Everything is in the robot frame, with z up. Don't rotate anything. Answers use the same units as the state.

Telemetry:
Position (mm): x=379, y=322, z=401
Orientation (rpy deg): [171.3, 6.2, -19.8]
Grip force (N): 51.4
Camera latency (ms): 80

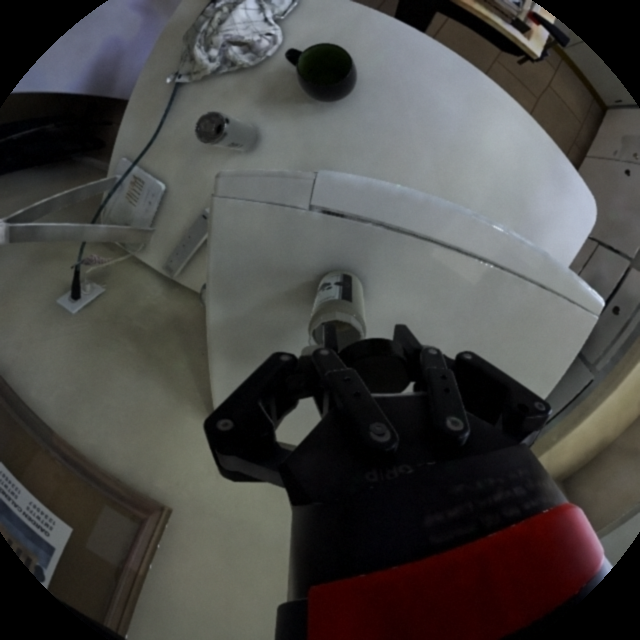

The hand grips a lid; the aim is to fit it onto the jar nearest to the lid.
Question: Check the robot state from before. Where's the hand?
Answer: x=379, y=322, z=401
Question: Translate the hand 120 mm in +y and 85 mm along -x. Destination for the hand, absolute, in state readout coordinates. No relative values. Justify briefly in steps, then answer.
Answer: Now at x=379, y=322, z=401
Move by x=-85, y=120, z=0
x: 379 - 85 = 294
y: 322 + 120 = 442
z: 401 + 0 = 401
=> x=294, y=442, z=401
